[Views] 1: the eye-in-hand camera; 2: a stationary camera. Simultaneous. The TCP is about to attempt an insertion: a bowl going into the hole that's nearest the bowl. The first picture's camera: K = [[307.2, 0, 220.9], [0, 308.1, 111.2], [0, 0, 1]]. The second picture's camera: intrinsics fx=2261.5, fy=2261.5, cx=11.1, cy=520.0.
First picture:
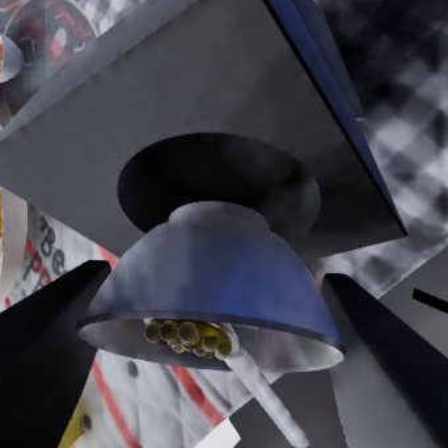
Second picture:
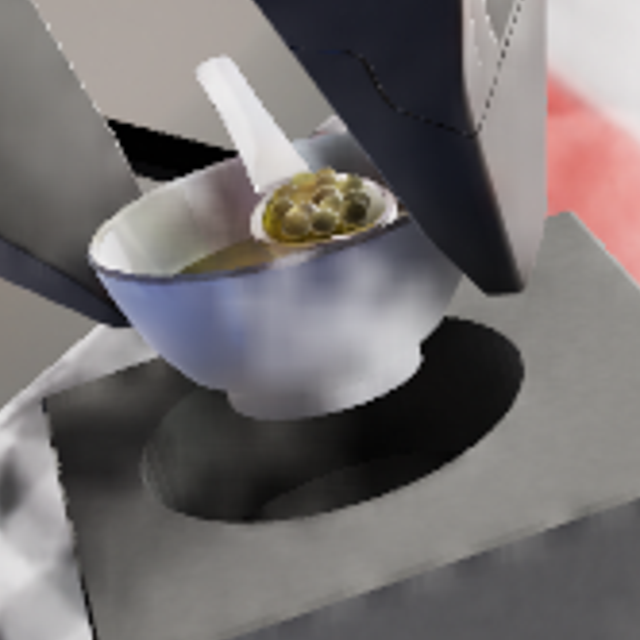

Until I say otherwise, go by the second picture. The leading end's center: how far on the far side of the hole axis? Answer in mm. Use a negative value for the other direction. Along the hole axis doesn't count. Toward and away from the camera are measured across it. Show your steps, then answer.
The second picture: leading end at (324, 377), hole at (328, 413)
The first picture: leading end at (218, 227), hole at (217, 207)
Let g be the gap along the axis, d the offset away from the second picture's camera, and s the offset to the right in the second picture
s ≈ 0.8 mm
In the second picture it looks 3.8 mm out along the axis: 0.89 g + 0.45 d = 3.8
In the first picture it looks 0.6 mm across the axis (right is positive): 0.57 d - 0.82 s = 0.6
Solving: g = 3.2 mm, d = 2.2 mm
Final answer: 2.2
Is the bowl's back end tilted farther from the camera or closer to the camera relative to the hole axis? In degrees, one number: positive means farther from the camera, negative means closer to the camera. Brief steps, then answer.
Leading end at (324, 377)
20 mm back along its center line: (280, 200)
If it were straight, that would be at (271, 208)
The difference has a component of 6.1 px farther from the camera
At about 3.57 px/mm, that's 6.1 / 3.57 = 1.7 mm
Its back end leans asin(1.7 / 20) = 5° that way, so its leading end points closer to the camera
Final answer: 5
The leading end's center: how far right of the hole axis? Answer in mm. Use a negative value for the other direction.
0.8
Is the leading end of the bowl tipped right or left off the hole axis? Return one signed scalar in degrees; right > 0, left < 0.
-3
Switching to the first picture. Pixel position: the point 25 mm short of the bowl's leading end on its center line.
(205, 393)
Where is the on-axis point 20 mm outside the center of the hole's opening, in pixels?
(207, 317)
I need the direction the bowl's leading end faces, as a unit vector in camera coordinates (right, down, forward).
[0.07, -0.69, 0.72]
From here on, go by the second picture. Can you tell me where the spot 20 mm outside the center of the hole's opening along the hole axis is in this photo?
(274, 245)
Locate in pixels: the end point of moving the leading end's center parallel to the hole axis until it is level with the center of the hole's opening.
(332, 401)
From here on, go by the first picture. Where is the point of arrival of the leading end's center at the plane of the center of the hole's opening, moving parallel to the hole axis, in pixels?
(219, 214)
